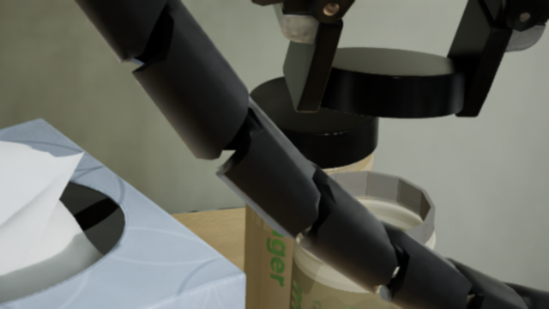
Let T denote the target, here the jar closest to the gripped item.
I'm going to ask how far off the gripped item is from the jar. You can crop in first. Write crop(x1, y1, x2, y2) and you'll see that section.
crop(249, 0, 549, 300)
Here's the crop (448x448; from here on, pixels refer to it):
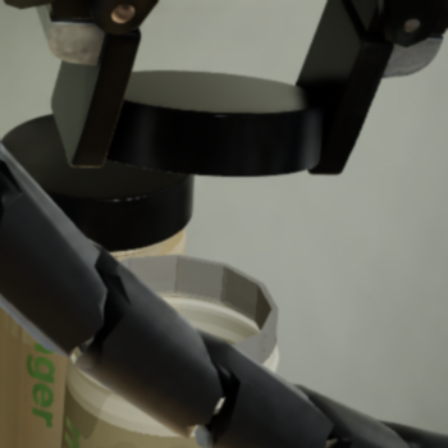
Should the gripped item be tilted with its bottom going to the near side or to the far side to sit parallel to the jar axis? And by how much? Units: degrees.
Far side, 15°
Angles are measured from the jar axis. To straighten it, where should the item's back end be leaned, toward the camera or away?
It should be leaned toward the camera.
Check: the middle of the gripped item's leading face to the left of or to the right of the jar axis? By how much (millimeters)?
Right, 2.9 mm
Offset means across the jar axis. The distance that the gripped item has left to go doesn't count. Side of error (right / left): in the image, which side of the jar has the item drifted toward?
Right
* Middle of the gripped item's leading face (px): (201, 151)
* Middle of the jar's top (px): (176, 303)
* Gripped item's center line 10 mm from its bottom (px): (204, 105)
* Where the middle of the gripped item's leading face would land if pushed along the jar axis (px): (189, 305)
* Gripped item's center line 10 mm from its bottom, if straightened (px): (204, 109)
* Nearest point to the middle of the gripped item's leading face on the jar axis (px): (187, 149)
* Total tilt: 15°
